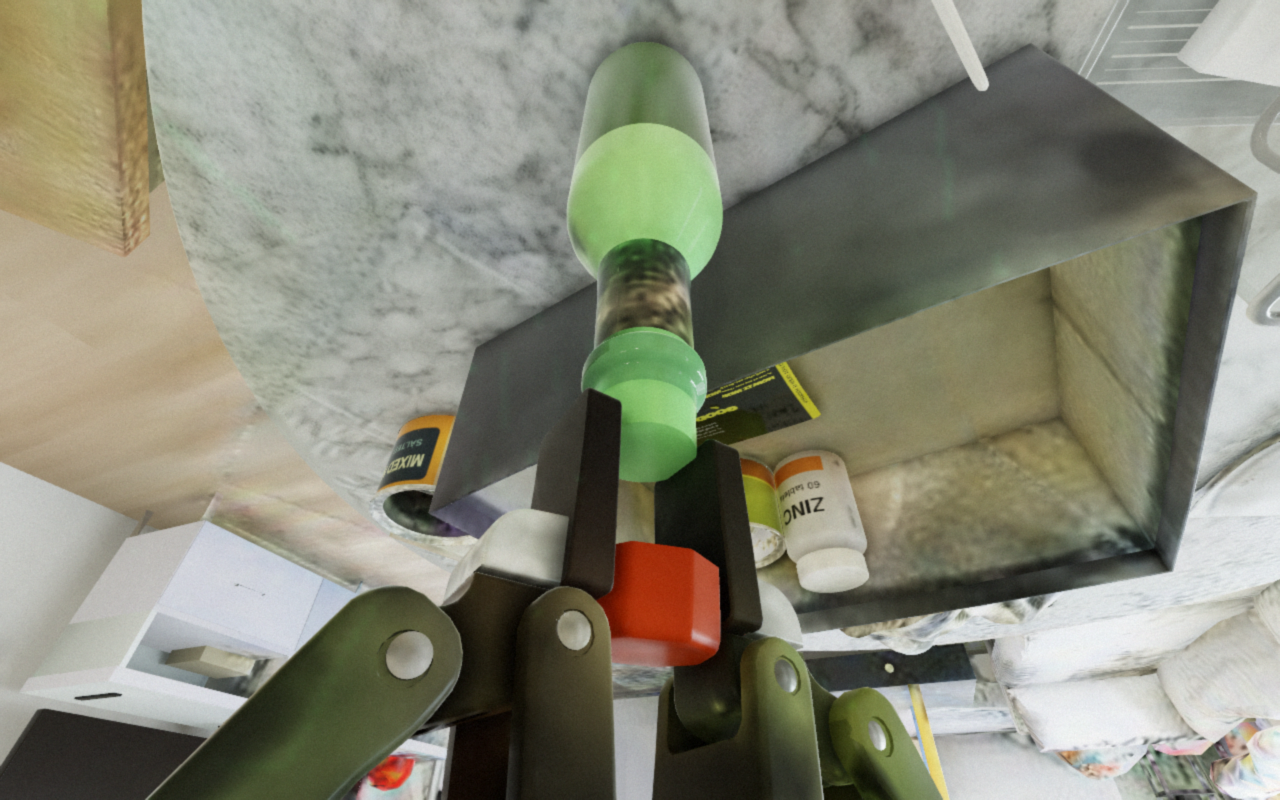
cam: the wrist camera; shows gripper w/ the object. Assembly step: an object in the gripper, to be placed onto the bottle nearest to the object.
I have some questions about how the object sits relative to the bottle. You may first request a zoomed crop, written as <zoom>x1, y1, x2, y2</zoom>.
<zoom>470, 320, 840, 690</zoom>
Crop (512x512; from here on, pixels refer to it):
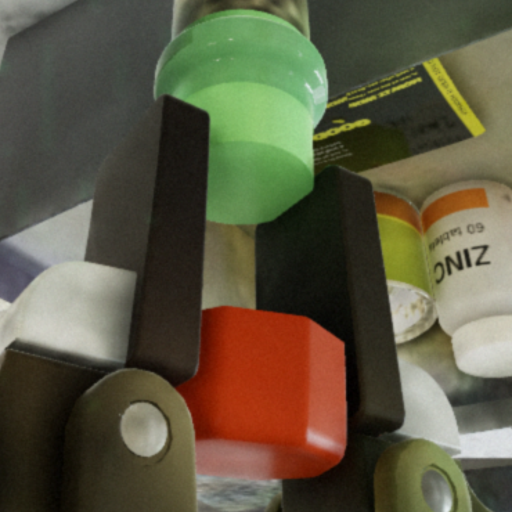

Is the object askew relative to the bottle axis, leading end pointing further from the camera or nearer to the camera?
Nearer

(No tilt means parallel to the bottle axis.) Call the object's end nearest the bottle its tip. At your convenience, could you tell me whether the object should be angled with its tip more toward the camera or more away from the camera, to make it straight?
Away

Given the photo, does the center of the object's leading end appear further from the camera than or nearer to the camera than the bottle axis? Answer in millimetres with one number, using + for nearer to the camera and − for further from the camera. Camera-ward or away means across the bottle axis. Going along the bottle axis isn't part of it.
3

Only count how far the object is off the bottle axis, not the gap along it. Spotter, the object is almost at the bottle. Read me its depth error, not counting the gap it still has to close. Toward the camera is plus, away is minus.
+3 mm

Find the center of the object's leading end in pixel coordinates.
(244, 343)

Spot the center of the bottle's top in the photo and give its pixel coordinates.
(240, 186)

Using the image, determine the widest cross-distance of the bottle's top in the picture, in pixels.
146 px

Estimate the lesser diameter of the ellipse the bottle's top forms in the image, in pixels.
85 px

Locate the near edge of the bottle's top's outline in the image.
(240, 140)

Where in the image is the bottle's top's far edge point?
(241, 226)

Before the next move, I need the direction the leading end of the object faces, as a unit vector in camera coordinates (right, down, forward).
[0.06, -0.81, 0.59]

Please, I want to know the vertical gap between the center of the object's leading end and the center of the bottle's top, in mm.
25 mm

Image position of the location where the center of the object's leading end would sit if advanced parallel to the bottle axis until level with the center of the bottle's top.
(244, 175)

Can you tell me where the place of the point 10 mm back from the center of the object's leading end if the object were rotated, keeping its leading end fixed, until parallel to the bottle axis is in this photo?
(245, 427)
